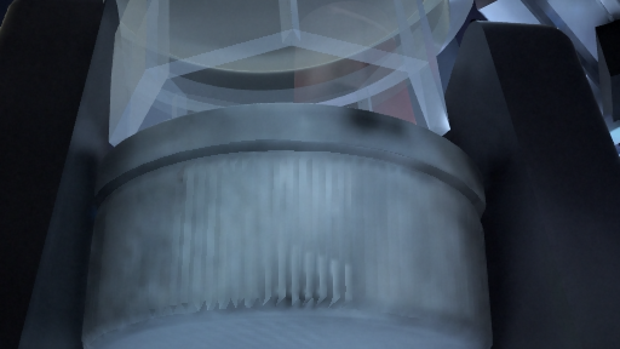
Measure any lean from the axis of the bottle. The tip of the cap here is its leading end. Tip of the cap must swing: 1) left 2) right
1
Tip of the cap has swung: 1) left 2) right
2
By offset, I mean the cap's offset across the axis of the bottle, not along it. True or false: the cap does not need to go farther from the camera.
True
